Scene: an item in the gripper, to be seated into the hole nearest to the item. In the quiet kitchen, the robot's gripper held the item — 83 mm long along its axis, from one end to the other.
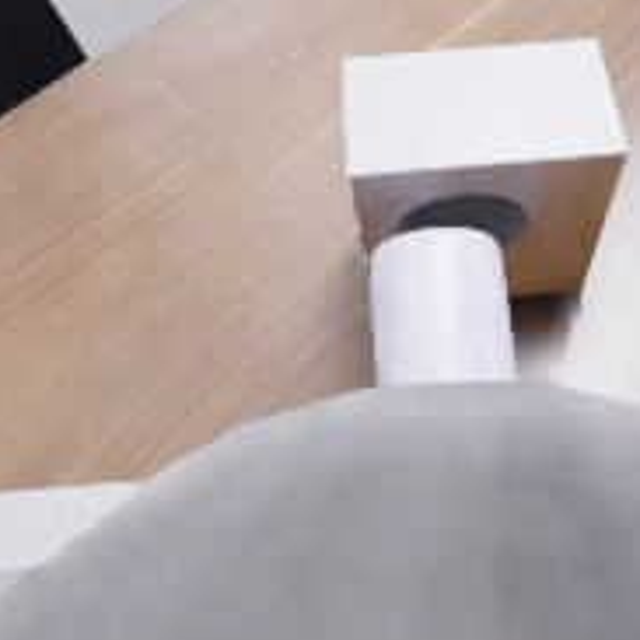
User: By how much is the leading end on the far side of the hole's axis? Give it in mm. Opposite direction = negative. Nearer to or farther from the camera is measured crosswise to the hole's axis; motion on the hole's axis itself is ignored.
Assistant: -4.4

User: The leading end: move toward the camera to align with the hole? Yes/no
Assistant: no

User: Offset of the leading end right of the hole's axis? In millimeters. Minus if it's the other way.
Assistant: -8.4

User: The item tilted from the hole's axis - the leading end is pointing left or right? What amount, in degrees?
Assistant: 0.5° right

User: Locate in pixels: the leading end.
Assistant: (434, 252)

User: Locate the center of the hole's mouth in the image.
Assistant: (462, 228)

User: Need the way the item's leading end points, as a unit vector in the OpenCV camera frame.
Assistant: [-0.09, -0.90, 0.42]

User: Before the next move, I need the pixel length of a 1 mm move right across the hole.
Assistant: 3.5

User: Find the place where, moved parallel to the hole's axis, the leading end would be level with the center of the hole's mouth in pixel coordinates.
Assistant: (431, 223)

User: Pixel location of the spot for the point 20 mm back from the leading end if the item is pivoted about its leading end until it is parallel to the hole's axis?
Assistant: (441, 318)

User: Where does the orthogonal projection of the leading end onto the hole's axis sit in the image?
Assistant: (466, 257)
